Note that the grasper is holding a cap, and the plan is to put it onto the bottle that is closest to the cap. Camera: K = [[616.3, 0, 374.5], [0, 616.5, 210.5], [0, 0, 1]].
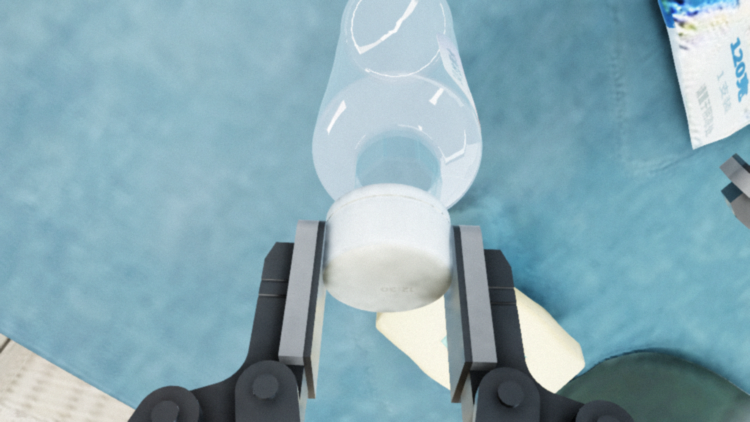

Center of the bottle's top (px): (397, 195)
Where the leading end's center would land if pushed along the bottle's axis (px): (388, 185)
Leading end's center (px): (387, 222)

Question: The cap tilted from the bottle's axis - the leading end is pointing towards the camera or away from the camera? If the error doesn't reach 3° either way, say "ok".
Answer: Towards

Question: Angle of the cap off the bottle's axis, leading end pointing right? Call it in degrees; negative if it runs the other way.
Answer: 0
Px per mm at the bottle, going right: 3.5

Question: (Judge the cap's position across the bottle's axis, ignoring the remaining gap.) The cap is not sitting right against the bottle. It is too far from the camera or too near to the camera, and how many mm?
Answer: Too near to the camera, by 3.4 mm.
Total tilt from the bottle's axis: 21°
